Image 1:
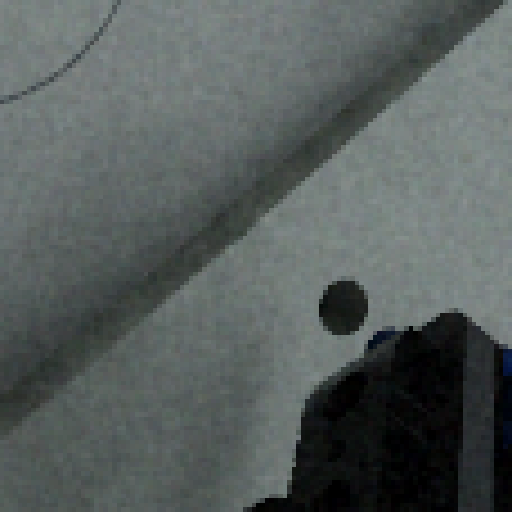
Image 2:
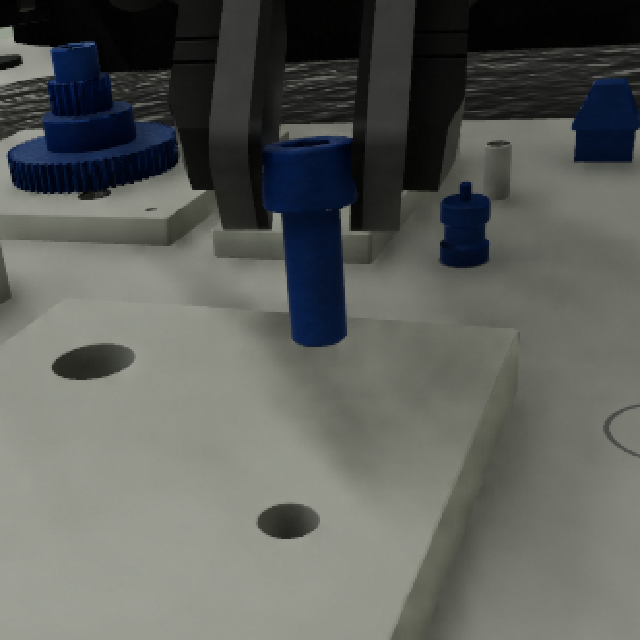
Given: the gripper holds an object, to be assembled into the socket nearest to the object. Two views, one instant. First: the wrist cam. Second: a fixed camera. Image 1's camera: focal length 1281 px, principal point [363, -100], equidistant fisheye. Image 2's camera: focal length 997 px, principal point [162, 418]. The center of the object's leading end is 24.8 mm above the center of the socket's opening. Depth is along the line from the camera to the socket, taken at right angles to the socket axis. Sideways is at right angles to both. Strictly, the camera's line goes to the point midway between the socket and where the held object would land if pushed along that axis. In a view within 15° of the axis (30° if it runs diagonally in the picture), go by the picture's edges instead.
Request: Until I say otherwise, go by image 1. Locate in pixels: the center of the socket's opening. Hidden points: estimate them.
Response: [344, 307]
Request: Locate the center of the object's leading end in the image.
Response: [385, 354]
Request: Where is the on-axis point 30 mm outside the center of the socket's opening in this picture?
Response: [462, 328]
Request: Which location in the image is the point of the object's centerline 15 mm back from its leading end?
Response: [448, 379]
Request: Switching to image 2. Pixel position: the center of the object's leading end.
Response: [319, 338]
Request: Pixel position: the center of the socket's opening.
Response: [288, 519]
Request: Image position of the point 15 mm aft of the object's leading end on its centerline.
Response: [312, 232]
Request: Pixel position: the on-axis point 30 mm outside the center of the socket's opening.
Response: [273, 330]
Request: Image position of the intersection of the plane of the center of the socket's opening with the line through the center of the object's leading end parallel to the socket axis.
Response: [327, 488]
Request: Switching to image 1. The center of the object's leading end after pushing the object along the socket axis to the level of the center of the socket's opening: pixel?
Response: [293, 333]
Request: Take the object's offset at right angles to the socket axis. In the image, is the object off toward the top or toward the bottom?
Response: Bottom
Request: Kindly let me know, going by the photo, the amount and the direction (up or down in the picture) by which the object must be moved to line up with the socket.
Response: Up, 5.5 mm
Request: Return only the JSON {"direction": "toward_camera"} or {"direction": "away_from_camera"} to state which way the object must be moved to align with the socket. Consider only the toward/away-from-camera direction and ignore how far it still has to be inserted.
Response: {"direction": "away_from_camera"}
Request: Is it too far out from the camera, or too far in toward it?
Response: Too far in toward the camera, 8.1 mm.
